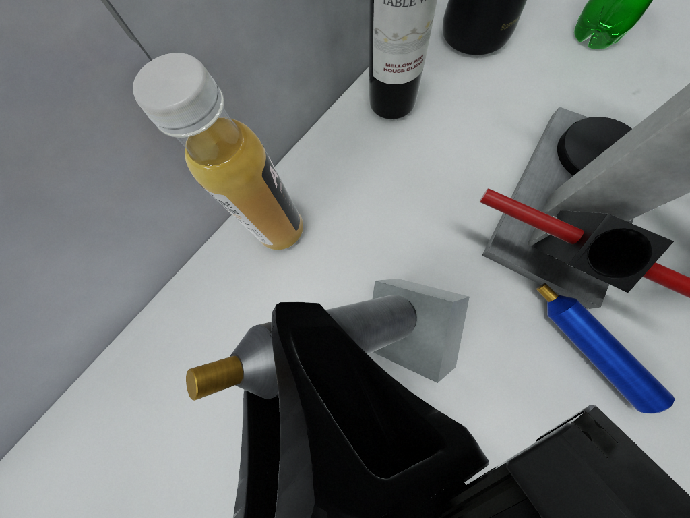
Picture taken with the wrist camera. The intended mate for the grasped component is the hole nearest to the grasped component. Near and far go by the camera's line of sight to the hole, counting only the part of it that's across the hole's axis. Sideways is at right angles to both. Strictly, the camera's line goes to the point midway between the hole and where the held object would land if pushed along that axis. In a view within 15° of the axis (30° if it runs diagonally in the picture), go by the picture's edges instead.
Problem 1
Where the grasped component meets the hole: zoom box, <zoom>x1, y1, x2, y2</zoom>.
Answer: <zoom>310, 240, 500, 430</zoom>
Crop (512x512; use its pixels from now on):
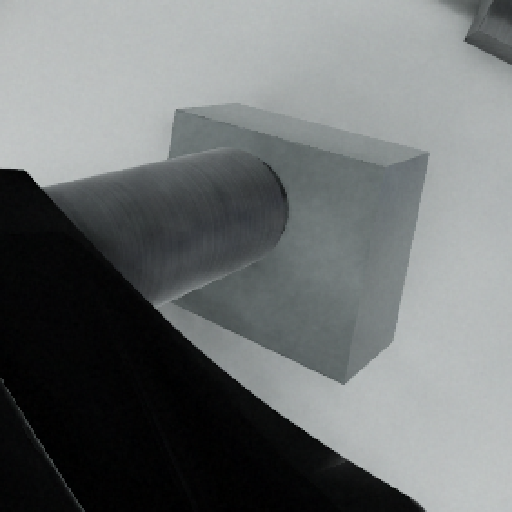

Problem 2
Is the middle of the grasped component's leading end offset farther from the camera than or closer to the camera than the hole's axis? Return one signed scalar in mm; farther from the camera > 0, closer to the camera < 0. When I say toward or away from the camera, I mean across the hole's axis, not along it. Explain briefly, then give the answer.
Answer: Leading end at (235, 204), hole at (242, 203)
Gap along the axis ≈ 33.1 mm
Pushed straight in, it lands at (294, 186)
Its miss has a component of 55.3 px closer to the camera
Scale that way ≈ 3.14 px/mm
Offset = 55.3 / 3.14 = 17.6 mm
Answer: -17.6
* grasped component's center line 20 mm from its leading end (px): (187, 220)
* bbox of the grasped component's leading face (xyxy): [188, 146, 287, 262]
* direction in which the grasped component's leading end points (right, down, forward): [0.68, -0.03, 0.74]
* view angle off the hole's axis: 30 degrees
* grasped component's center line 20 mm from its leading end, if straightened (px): (190, 217)
